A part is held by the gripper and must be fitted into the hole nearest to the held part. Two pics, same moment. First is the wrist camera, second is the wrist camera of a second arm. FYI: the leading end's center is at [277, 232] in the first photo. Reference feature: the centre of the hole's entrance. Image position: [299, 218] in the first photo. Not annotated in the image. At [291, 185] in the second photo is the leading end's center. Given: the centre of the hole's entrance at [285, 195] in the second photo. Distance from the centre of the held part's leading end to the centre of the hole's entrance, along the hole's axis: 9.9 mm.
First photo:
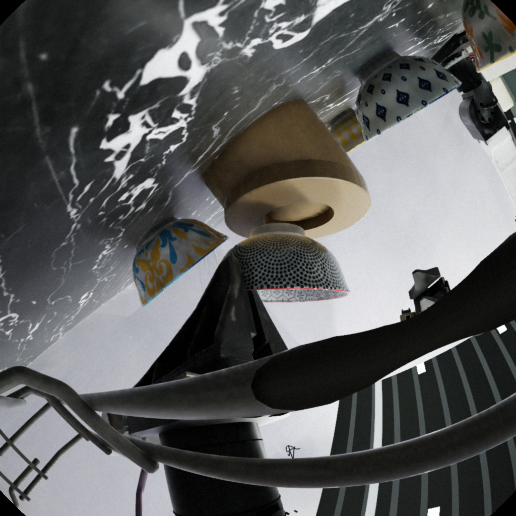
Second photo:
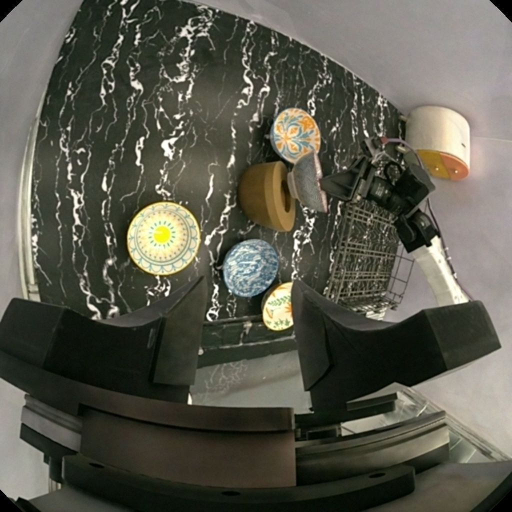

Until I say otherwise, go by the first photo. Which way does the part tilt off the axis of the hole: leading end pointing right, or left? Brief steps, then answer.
Leading end at [277, 232]
50 mm back along its center line: [278, 288]
If it were straight, that would be at [283, 288]
The difference has a component of 4.5 px left
At about 1.18 px/mm, that's 4.5 / 1.18 = 3.8 mm
Its back end leans asin(3.8 / 50) = 4° that way, so its leading end points right
Answer: right
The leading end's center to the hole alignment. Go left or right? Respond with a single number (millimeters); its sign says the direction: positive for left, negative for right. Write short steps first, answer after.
Leading end at [277, 232], hole at [299, 218]
Gap along the axis ≈ 9.9 mm
Pushed straight in, it lands at [276, 222]
Its miss has a component of 22.5 px left
Scale that way ≈ 1.11 px/mm
Offset = 22.5 / 1.11 = 20.3 mm
Answer: -20.3
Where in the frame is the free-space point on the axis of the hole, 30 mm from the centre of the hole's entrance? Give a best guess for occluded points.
[303, 250]
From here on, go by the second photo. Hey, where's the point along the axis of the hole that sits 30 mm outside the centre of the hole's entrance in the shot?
[301, 194]
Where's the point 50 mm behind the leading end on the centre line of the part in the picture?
[317, 181]
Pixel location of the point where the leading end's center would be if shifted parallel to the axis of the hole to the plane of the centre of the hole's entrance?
[286, 186]
